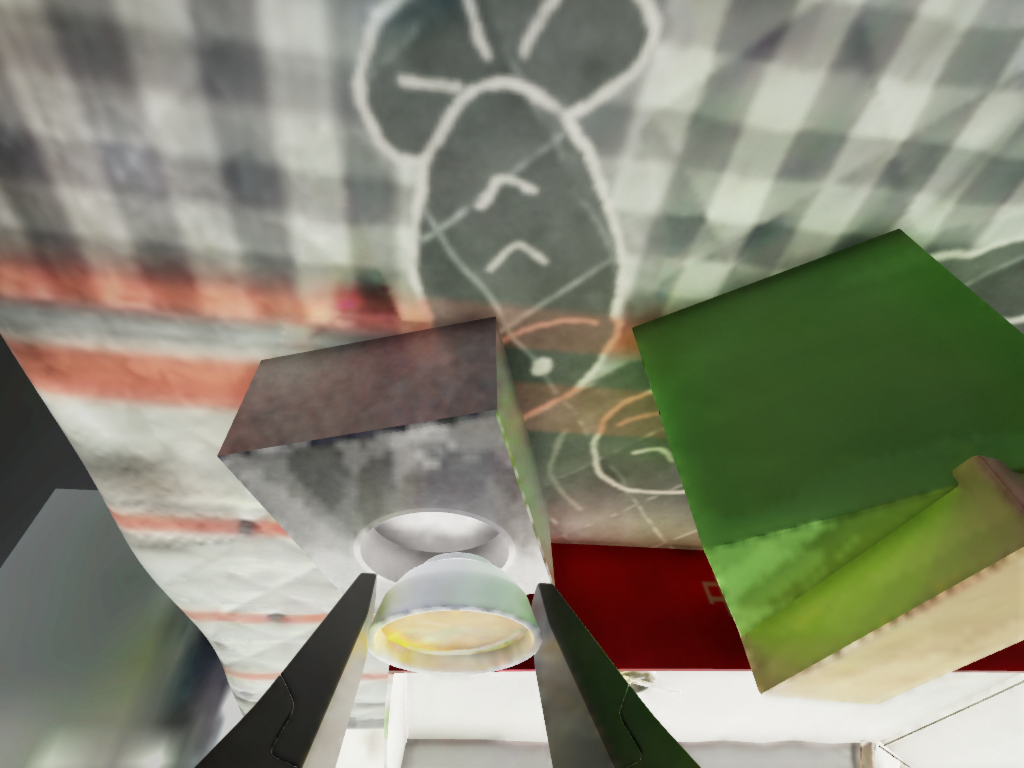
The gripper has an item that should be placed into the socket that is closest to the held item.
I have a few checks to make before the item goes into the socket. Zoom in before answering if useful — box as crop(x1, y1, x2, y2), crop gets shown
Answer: crop(310, 400, 630, 720)
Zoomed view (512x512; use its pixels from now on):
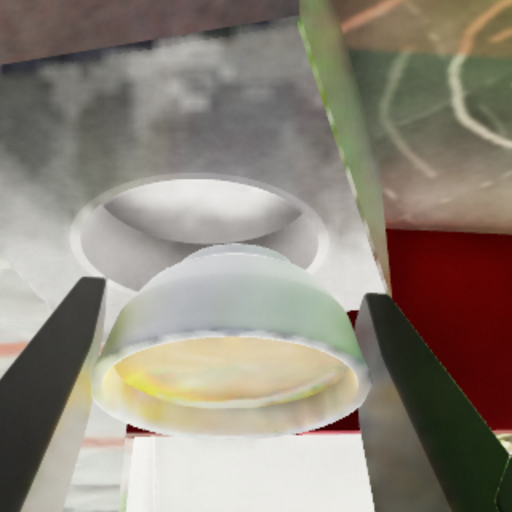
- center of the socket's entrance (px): (200,246)
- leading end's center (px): (236,271)
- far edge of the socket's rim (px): (199,302)
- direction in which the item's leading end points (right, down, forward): [-0.03, -0.70, 0.72]
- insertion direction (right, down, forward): [-0.03, -0.68, 0.73]
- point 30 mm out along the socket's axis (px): (186,443)
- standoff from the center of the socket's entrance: 3 mm
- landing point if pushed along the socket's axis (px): (237,253)
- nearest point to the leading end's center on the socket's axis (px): (199,264)
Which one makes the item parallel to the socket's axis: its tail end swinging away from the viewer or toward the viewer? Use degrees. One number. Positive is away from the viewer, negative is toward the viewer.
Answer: -1
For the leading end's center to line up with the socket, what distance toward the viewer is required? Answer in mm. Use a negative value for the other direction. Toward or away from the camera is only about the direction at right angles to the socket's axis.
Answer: 2
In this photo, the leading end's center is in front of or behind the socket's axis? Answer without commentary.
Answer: behind
